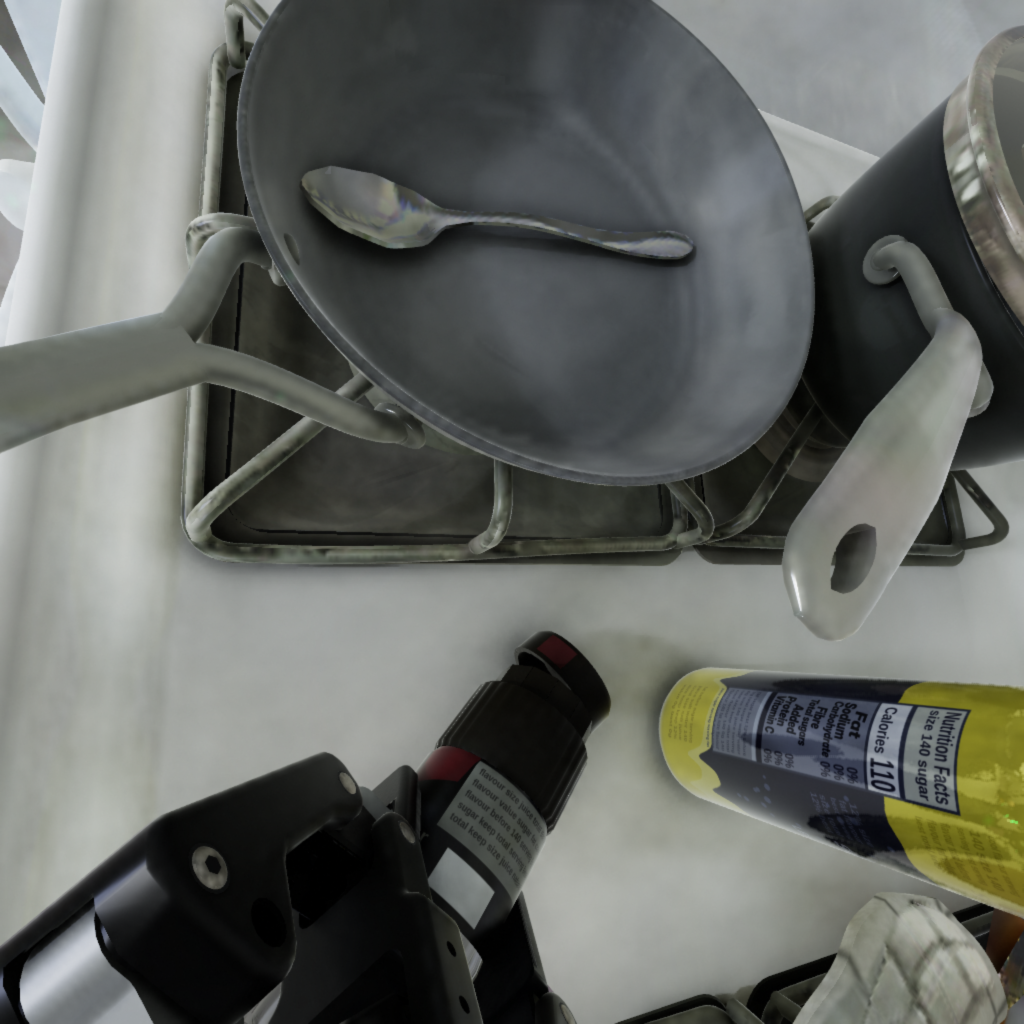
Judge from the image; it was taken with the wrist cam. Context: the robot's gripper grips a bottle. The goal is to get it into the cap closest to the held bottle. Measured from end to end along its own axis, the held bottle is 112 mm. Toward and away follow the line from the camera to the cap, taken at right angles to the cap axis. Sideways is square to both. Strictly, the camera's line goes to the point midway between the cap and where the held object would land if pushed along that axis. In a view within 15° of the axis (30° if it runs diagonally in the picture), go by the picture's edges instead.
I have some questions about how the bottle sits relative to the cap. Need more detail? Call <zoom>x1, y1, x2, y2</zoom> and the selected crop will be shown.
<zoom>300, 580, 680, 960</zoom>
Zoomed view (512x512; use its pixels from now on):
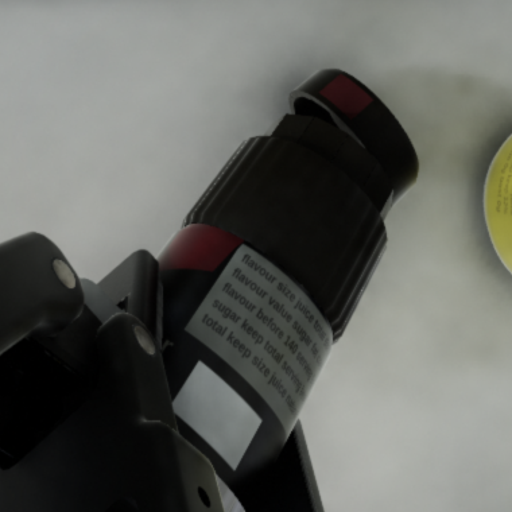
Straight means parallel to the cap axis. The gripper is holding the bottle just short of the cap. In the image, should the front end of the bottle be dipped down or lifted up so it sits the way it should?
down
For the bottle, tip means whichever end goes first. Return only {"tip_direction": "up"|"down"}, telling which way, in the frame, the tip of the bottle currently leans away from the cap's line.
{"tip_direction": "up"}
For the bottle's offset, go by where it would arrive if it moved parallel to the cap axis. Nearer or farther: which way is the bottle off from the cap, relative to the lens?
Nearer
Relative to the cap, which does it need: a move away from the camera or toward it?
away
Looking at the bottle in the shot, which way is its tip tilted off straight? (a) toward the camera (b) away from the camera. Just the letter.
b
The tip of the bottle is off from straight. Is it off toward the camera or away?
away
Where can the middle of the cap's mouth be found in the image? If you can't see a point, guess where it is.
(337, 150)
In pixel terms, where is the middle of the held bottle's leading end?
(330, 164)
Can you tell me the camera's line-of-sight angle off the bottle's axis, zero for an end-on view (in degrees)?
62 degrees
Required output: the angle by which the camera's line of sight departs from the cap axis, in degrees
73 degrees
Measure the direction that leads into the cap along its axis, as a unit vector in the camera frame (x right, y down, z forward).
[0.75, -0.52, 0.42]
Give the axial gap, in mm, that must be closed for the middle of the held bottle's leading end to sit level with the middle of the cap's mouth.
10 mm
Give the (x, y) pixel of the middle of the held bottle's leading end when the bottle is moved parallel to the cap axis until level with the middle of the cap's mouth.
(357, 139)
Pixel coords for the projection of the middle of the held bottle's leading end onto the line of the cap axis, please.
(312, 173)
